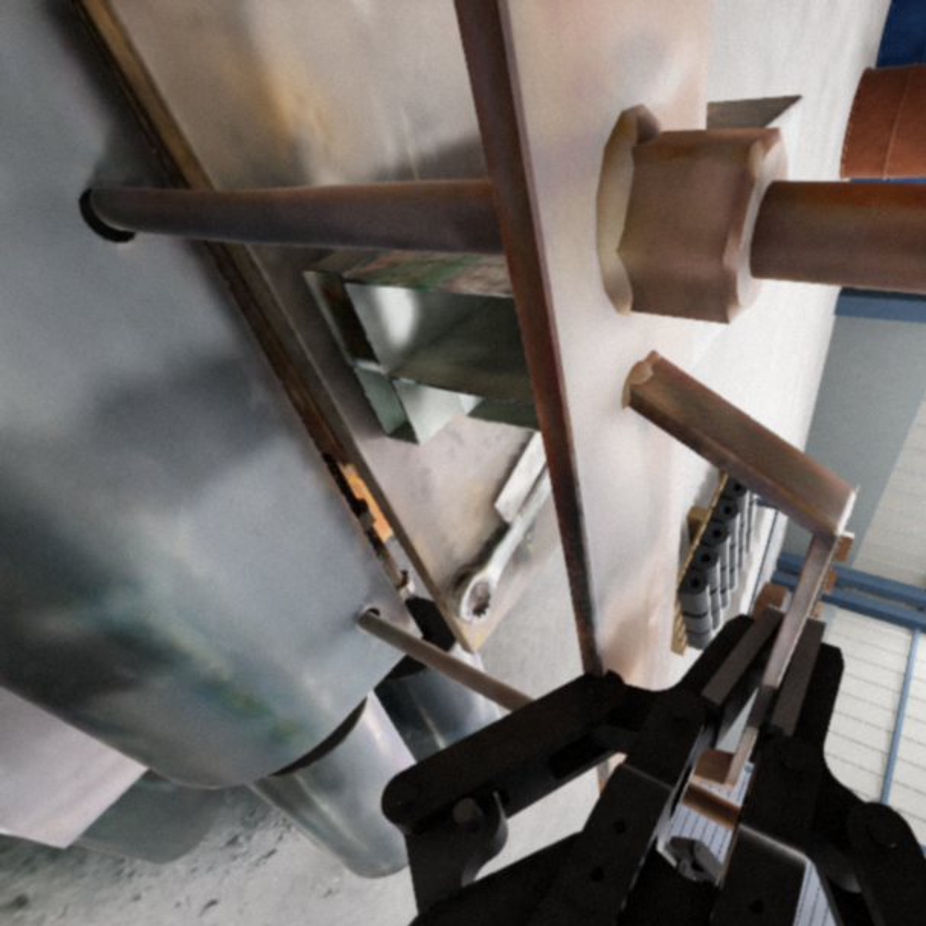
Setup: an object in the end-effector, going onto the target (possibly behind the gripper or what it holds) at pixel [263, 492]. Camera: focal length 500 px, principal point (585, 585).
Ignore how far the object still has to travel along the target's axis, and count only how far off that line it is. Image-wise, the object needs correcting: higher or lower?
Lower

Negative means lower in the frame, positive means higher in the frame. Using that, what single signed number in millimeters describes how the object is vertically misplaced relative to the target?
+7.7 mm
